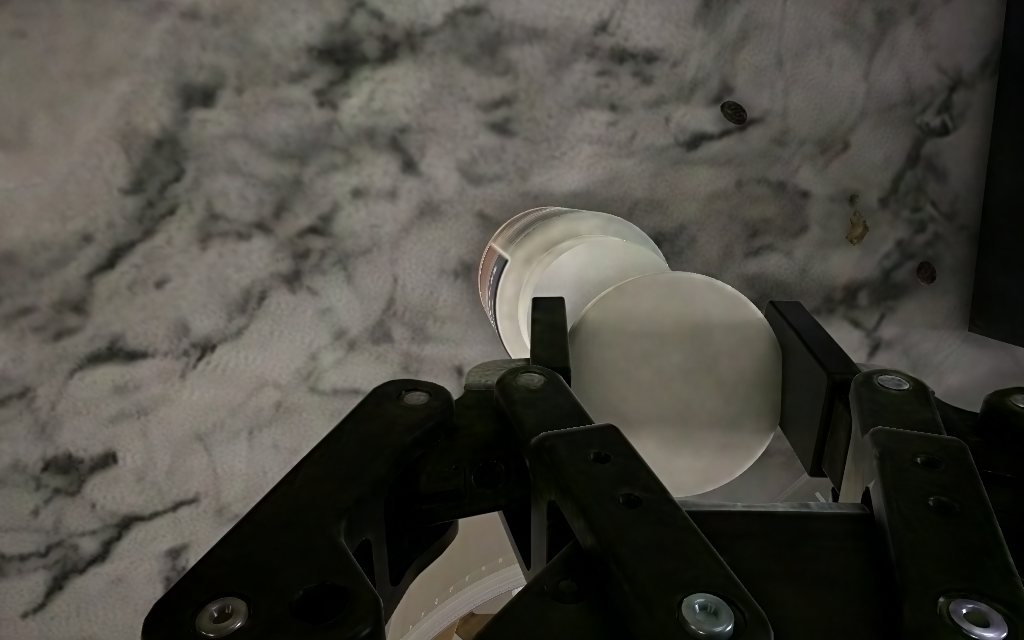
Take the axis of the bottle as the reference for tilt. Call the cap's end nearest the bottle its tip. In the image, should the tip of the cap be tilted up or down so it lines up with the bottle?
up
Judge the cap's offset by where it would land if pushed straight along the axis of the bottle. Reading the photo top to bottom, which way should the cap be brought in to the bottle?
Toward the top
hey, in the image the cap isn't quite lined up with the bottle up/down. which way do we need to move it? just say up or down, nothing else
up
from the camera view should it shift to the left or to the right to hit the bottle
to the left
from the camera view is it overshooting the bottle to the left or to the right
to the right
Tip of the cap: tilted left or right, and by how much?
Right by 7°
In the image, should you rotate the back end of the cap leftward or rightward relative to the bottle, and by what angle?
Rightward, 7°
